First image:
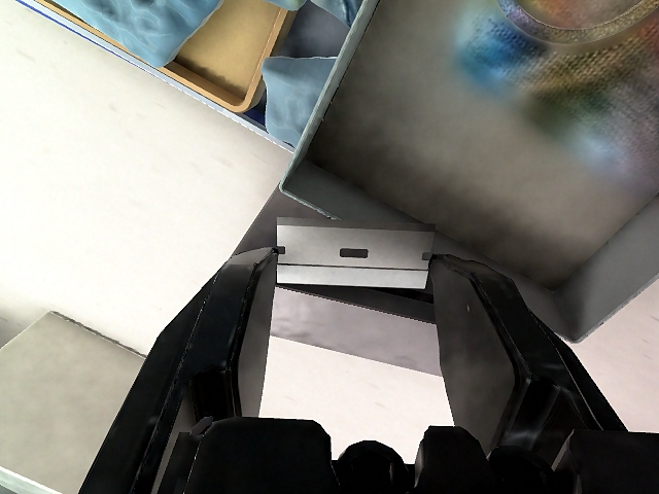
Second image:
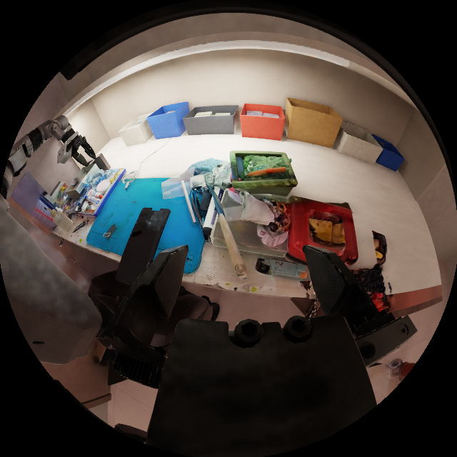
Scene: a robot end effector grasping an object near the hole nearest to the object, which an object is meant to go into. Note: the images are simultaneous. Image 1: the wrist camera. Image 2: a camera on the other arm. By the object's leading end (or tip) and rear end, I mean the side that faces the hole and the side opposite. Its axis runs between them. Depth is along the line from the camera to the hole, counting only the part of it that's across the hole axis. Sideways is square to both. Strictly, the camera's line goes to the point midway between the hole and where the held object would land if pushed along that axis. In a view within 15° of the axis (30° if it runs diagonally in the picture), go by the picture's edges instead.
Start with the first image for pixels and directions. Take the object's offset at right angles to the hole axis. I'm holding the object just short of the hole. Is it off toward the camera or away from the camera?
It's off toward the camera.

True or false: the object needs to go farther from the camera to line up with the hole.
True

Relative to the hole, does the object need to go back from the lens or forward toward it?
Back from the lens, 8.7 mm.

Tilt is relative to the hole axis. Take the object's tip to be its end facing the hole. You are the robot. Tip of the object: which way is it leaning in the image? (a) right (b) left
a

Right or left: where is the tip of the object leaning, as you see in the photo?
right

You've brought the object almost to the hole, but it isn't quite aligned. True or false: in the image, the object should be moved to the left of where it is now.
False

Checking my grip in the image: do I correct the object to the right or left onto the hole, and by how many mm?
Right, 14.8 mm

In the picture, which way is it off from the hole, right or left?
left

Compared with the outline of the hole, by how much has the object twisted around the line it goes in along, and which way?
Anticlockwise, 8.4°.

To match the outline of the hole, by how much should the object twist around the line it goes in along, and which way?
Clockwise, 8.4°.

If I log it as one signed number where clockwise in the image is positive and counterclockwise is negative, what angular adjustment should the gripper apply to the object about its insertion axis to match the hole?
8.4°
